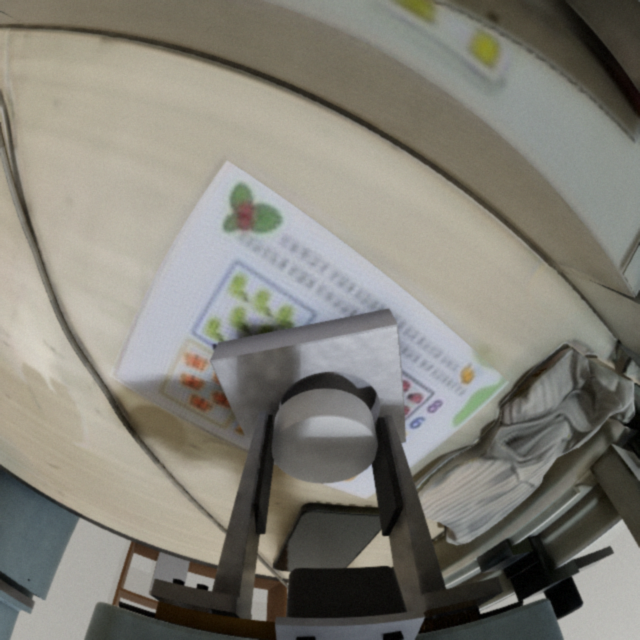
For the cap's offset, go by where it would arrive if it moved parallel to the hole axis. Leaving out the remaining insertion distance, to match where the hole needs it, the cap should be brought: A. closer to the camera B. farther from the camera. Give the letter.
A
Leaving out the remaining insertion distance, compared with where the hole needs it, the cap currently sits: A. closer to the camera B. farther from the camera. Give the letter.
B
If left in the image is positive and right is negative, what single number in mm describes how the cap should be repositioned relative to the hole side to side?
-3.8 mm
